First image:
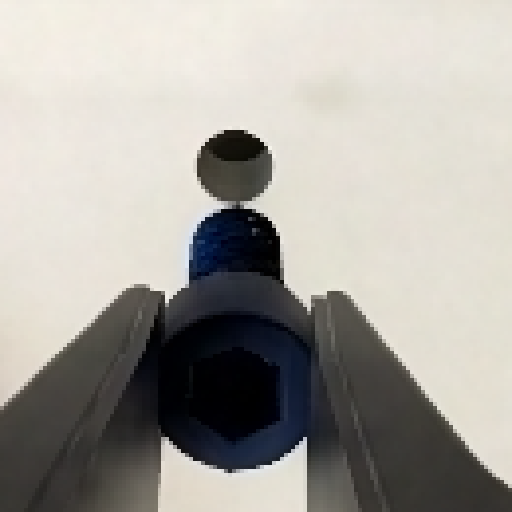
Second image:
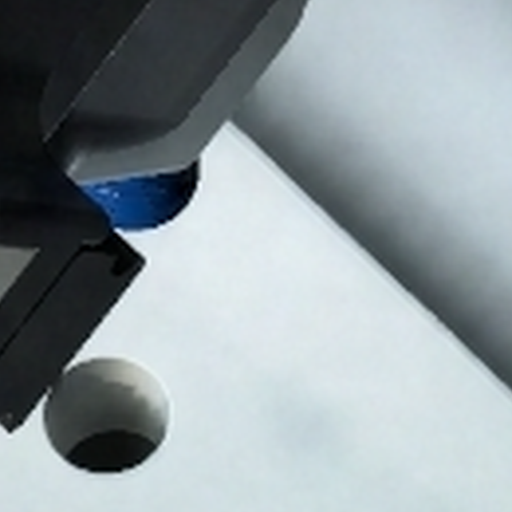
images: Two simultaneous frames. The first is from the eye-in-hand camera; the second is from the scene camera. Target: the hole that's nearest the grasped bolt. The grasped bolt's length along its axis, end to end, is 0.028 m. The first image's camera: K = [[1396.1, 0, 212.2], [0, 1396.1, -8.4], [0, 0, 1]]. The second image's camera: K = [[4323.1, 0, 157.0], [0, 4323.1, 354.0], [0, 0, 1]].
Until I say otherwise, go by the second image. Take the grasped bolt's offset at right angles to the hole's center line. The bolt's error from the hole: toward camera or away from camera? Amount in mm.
Away from camera, 2.5 mm.
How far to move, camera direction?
2.5 mm toward the camera.
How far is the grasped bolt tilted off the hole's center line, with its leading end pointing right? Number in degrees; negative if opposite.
-1
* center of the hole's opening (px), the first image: [234, 166]
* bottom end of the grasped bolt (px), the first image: [235, 245]
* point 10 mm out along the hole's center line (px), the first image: [233, 197]
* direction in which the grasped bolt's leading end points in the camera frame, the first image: [0.02, -0.21, 0.98]
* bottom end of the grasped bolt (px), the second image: [136, 174]
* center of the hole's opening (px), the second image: [106, 414]
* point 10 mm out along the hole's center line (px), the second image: [100, 359]
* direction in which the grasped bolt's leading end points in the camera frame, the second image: [0.02, 0.40, 0.92]
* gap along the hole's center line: 33.9 mm
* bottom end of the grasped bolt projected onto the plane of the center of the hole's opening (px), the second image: [154, 377]
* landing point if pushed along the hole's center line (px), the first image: [238, 130]
